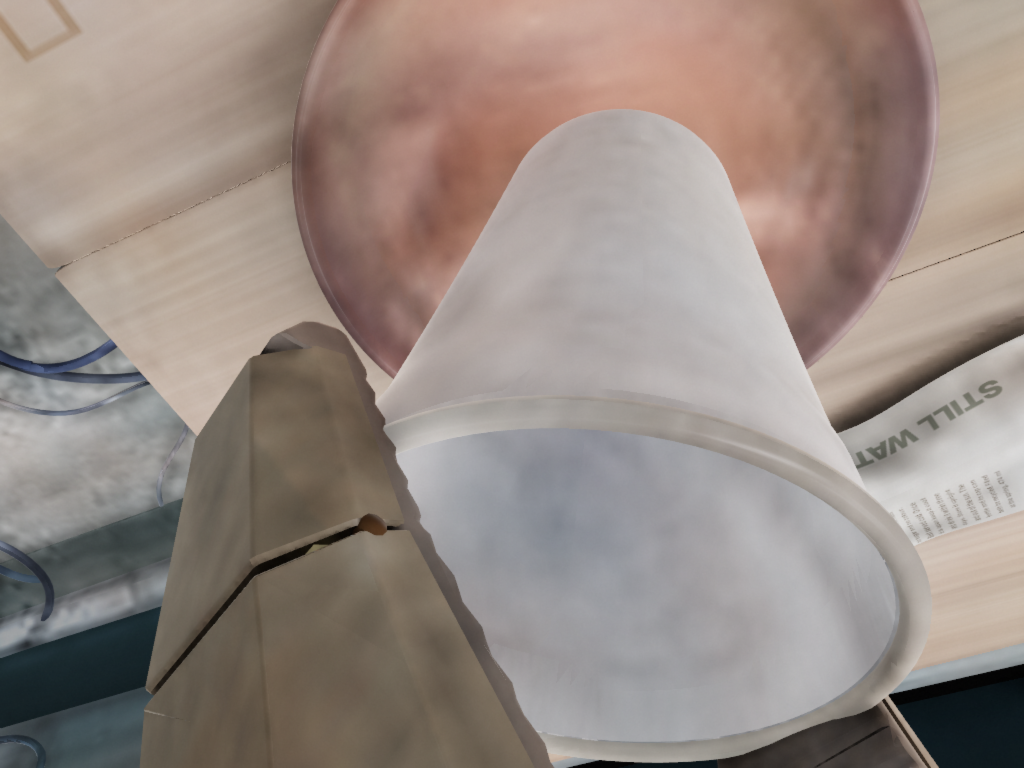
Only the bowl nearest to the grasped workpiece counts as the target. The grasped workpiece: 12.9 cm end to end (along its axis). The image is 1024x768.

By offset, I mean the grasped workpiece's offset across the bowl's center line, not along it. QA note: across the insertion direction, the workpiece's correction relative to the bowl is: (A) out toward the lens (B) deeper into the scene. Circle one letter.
B
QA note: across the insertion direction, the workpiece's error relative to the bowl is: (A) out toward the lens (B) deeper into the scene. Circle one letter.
A
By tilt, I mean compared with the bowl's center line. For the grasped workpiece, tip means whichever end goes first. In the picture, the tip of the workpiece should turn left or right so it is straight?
left
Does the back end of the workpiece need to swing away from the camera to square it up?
No
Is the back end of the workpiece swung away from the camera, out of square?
Yes
